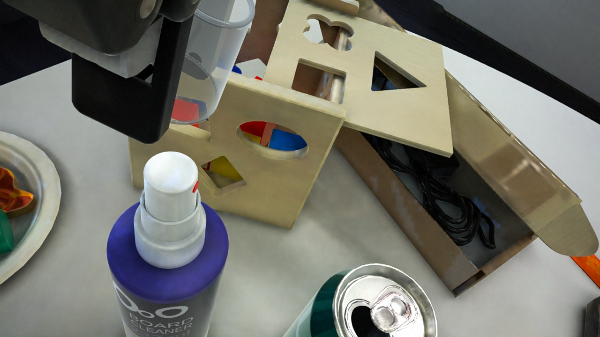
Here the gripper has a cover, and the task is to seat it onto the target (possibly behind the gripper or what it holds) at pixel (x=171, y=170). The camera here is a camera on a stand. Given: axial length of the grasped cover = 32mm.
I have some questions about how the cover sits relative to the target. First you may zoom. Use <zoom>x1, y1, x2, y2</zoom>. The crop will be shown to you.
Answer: <zoom>60, 0, 370, 310</zoom>
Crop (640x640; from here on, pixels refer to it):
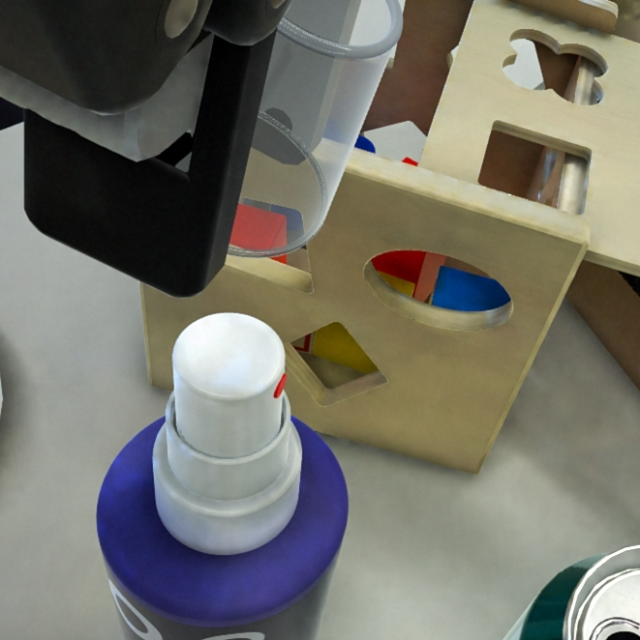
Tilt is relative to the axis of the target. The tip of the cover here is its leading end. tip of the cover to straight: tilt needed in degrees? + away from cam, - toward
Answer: -6°
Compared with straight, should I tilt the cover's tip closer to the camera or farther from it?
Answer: Closer to the camera.
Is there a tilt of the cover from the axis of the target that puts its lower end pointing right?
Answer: No
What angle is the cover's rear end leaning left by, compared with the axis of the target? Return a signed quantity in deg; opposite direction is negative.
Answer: -16
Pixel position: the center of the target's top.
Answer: (230, 352)
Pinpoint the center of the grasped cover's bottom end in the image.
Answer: (231, 175)
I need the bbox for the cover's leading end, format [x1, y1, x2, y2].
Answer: [124, 97, 326, 259]
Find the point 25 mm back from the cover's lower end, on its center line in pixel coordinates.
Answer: (299, 30)
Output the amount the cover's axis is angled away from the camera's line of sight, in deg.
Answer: 44°
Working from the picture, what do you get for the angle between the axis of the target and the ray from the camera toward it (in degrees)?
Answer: 36°
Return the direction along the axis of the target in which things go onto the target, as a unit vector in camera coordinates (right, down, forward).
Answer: [-0.25, 0.60, 0.76]
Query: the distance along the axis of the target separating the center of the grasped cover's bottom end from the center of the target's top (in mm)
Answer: 38.6 mm
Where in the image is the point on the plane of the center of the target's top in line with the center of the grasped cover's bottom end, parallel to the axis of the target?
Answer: (227, 353)
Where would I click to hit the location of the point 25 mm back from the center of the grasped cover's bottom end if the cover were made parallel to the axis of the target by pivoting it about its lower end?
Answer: (234, 0)
